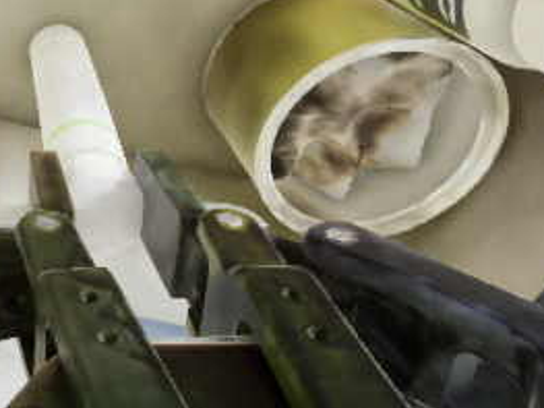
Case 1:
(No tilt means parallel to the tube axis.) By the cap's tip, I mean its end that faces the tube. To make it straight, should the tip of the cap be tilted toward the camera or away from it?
The tip should be tilted 13° toward the camera.

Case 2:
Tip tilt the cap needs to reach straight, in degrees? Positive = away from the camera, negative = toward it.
-13°

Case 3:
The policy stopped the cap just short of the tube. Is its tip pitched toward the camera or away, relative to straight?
Its tip is pitched away from the camera.

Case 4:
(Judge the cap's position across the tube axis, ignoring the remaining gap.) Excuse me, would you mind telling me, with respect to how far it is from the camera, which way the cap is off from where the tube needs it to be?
Too near the camera

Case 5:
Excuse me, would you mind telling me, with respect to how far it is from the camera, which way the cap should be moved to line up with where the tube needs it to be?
Farther from the camera
